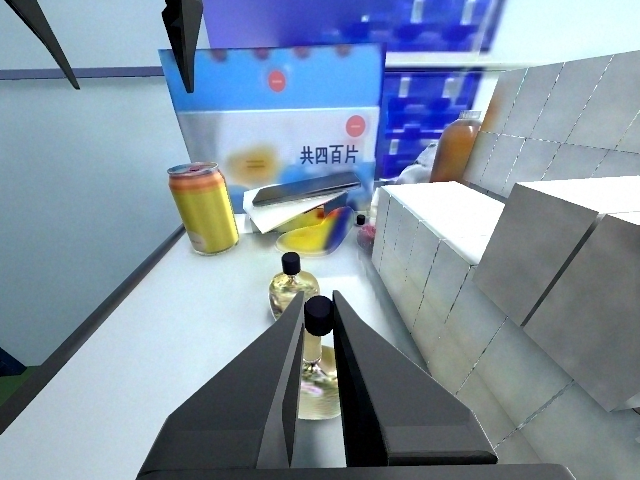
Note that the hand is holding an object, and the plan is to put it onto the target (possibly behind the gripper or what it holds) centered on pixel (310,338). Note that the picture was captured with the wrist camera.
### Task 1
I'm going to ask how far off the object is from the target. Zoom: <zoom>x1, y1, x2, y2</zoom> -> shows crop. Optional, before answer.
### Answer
<zoom>260, 280, 360, 380</zoom>
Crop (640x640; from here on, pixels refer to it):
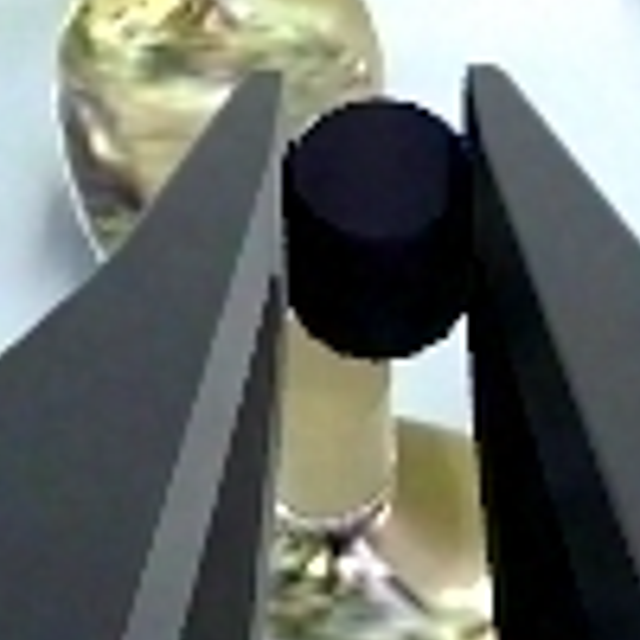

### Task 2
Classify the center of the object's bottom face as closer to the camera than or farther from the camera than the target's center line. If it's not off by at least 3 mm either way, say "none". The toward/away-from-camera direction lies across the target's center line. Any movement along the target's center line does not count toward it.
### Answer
none
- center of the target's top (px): (321, 371)
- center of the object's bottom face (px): (378, 280)
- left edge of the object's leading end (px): (284, 286)
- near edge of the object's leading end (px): (385, 366)
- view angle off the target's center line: 35°
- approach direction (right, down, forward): [0.02, 0.85, 0.52]
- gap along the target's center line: 8.8 mm
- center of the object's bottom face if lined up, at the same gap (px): (316, 302)
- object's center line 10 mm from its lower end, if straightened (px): (375, 195)
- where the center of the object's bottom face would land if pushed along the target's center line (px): (381, 348)
